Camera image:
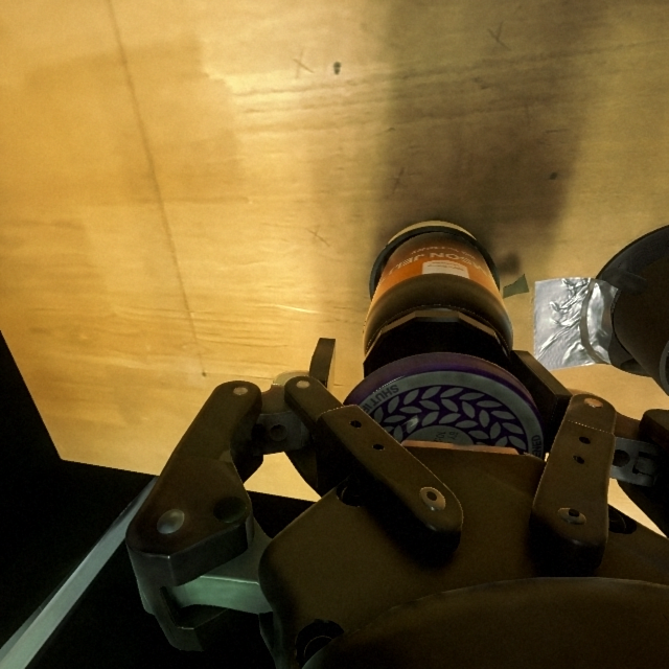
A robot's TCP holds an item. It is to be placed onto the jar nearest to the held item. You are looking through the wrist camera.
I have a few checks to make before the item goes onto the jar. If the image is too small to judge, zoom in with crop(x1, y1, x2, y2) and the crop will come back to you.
crop(250, 250, 570, 570)
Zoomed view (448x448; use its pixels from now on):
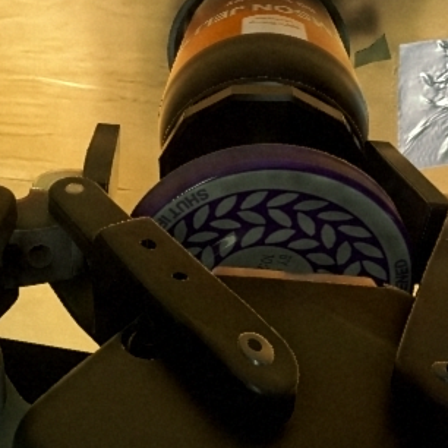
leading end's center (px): [257, 268]
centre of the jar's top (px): [259, 186]
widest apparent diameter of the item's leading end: 290 px
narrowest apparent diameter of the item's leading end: 226 px
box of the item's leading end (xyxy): [117, 143, 405, 370]
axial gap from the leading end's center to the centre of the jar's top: 35.0 mm
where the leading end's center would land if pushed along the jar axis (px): [257, 187]
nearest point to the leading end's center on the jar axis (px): [260, 267]
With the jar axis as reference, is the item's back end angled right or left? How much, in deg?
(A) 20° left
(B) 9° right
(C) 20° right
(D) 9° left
B
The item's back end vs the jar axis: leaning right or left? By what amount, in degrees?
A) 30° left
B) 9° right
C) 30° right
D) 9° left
B
